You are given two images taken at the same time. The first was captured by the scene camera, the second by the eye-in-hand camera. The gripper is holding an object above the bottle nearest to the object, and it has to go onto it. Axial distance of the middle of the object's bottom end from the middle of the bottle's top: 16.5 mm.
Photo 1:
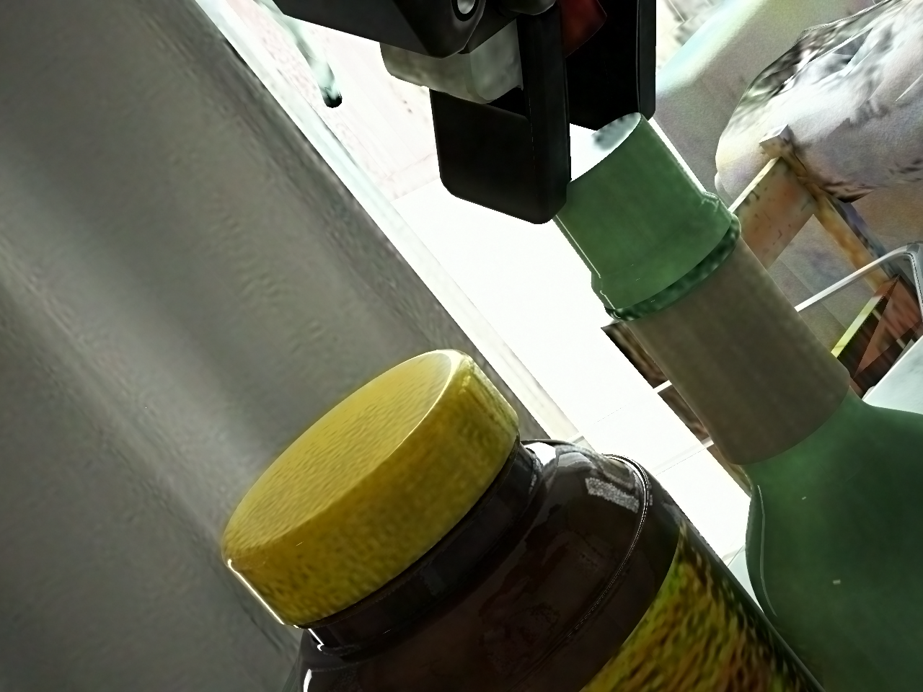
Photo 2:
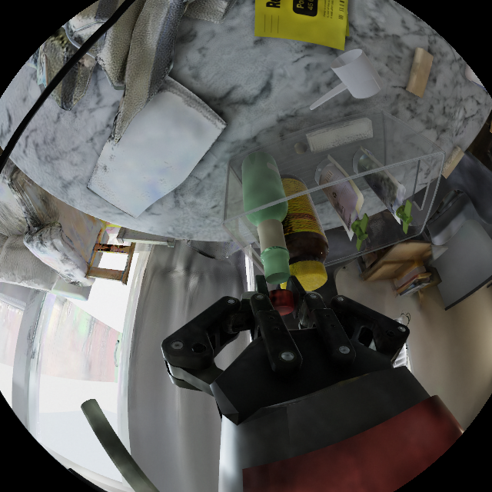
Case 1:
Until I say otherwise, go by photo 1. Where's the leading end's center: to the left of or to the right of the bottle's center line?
right
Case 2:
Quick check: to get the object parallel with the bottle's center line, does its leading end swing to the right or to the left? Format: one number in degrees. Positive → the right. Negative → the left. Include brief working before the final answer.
Leading end at (544, 56)
10 mm back along its center line: (510, 3)
If it were straight, that would be at (506, 5)
The difference has a component of 4.5 px to the right
At about 6.49 px/mm, that's 4.5 / 6.49 = 0.7 mm
Its back end leans asin(0.7 / 10) = 4° that way, so its leading end points to the left
So: 4
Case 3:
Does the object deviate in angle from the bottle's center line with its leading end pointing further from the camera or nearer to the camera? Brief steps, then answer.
If it were straight, the object would be seen about 82° from end-on
It's seen about 81° from end-on
Its back end leans 82 - 81 = 1° nearer to the camera, so its leading end points further from the camera
So: further
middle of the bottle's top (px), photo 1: (586, 153)
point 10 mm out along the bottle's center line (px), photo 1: (549, 104)
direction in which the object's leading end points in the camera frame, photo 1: [0.55, 0.78, 0.29]
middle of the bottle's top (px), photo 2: (278, 278)
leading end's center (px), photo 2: (277, 295)
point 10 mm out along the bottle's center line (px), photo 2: (279, 289)
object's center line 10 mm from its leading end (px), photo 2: (279, 307)
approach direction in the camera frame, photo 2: [-0.05, -0.80, 0.60]
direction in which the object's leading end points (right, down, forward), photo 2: [-0.02, -0.76, 0.65]
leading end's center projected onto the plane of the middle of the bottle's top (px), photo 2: (275, 277)
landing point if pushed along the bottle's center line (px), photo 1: (605, 138)
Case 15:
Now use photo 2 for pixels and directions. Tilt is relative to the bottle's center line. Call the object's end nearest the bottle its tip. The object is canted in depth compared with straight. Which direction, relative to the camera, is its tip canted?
Away from the camera
